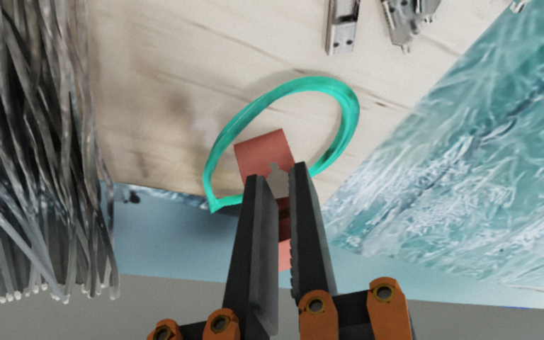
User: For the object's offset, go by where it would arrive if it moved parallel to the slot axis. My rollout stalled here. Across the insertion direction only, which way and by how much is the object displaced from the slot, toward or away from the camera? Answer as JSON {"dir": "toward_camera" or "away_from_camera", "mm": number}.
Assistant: {"dir": "toward_camera", "mm": 2}
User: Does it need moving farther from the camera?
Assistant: Yes.
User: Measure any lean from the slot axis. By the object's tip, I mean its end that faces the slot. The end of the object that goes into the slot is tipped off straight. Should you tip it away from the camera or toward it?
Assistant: away
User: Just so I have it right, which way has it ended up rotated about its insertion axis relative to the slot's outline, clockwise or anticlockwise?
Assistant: Clockwise
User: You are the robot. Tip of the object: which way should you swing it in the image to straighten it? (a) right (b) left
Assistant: b
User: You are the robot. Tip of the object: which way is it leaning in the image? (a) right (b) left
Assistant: a
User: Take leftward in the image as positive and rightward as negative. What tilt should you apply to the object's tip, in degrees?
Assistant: 2°
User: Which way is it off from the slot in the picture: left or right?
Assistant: Right
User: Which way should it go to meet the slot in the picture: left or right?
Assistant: Left
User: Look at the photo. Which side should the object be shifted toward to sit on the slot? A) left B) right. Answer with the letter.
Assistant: A
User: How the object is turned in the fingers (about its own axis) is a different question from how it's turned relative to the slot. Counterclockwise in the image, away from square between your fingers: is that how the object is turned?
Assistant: No
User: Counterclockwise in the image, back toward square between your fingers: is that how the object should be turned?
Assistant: Yes
